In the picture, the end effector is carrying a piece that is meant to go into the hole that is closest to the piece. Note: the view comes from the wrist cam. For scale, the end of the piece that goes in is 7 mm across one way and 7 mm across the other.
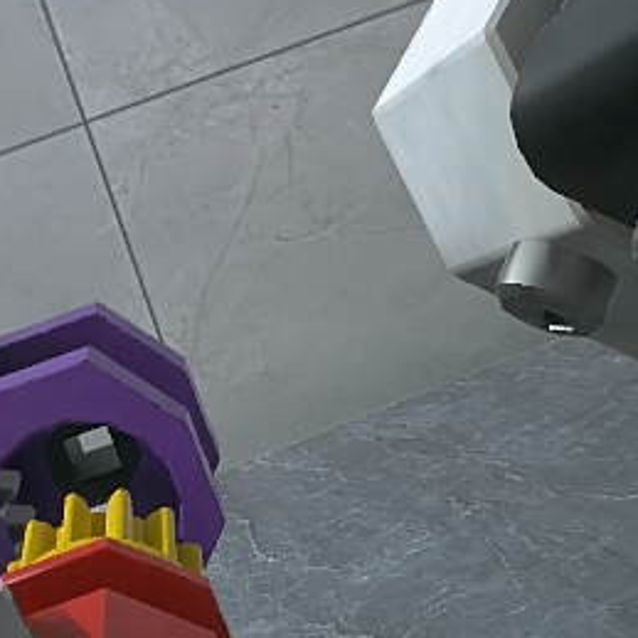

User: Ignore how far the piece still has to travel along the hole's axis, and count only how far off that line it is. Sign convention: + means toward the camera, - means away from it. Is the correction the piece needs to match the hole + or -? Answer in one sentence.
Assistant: The correction is +.

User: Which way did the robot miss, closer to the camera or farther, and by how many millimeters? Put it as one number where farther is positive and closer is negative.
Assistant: +1.5 mm

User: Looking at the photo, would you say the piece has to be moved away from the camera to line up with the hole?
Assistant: No

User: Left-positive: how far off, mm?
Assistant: -3.7 mm

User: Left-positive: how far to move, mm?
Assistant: 3.7 mm

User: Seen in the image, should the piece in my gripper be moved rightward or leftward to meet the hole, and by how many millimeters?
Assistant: Leftward, 3.7 mm
